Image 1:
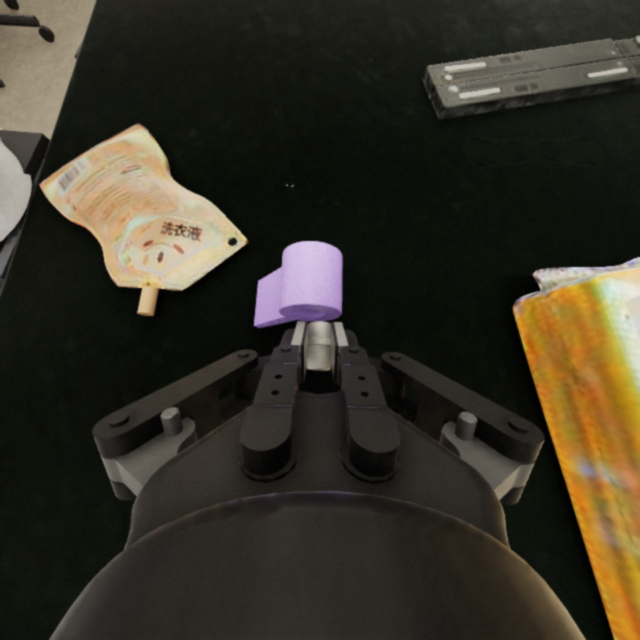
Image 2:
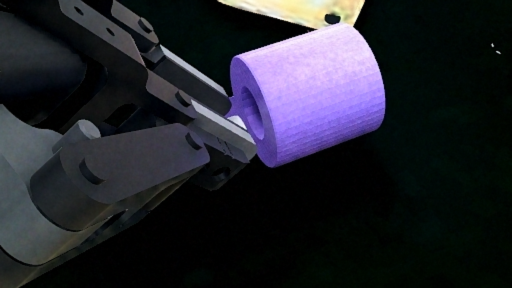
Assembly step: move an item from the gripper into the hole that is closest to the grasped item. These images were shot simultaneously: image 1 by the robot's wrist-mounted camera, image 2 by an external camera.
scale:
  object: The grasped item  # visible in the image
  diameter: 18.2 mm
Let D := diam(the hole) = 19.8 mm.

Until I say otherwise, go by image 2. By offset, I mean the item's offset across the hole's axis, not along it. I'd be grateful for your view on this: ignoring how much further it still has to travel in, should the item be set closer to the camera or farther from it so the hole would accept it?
farther

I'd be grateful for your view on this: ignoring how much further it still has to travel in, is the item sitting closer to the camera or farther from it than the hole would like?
closer

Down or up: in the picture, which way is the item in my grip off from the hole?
down
